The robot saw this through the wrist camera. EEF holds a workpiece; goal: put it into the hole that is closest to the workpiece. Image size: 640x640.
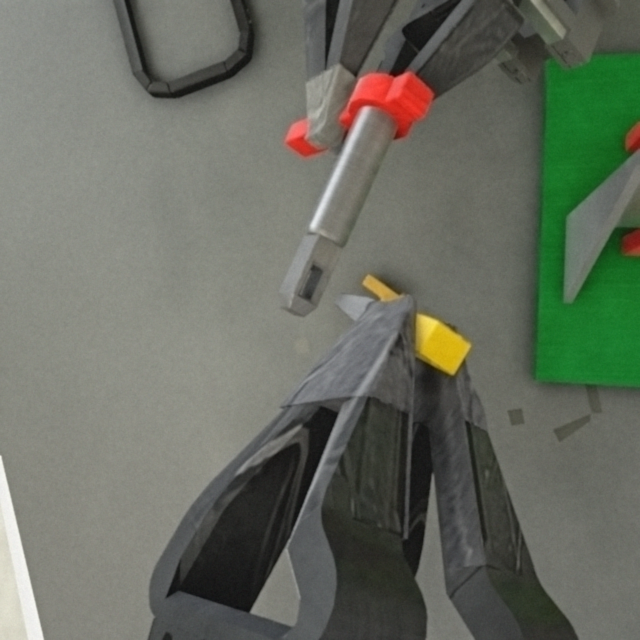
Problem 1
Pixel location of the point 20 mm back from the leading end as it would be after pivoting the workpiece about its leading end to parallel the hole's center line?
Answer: (384, 303)

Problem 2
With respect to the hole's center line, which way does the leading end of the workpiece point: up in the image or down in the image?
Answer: up

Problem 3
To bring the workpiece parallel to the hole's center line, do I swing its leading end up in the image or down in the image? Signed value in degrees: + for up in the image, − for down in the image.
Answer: -10.2

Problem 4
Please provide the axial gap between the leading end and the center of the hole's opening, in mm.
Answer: 3.2

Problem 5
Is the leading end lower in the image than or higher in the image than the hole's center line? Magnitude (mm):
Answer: 4.8 mm lower

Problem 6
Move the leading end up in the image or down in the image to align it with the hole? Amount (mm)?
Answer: 4.8 mm up

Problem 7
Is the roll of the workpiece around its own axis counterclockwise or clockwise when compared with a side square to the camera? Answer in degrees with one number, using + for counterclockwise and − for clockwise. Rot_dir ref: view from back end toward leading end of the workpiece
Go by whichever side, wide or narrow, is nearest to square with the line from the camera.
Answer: -7.8

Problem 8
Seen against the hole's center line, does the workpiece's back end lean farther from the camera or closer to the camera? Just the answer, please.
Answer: closer

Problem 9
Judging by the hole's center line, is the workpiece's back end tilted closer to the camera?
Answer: yes

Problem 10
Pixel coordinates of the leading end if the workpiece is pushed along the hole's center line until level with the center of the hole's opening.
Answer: (334, 300)

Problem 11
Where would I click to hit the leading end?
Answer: (340, 300)

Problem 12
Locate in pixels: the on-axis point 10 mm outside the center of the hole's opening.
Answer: (332, 282)

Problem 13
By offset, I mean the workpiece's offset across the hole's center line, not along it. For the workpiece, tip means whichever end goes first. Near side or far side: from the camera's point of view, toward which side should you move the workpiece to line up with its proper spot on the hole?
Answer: Near side

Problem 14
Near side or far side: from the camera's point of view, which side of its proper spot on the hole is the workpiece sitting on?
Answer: Far side

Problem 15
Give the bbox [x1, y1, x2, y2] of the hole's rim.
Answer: [300, 262, 326, 301]

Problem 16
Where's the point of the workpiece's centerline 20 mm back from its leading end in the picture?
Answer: (377, 317)

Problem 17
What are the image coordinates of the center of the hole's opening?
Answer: (313, 282)
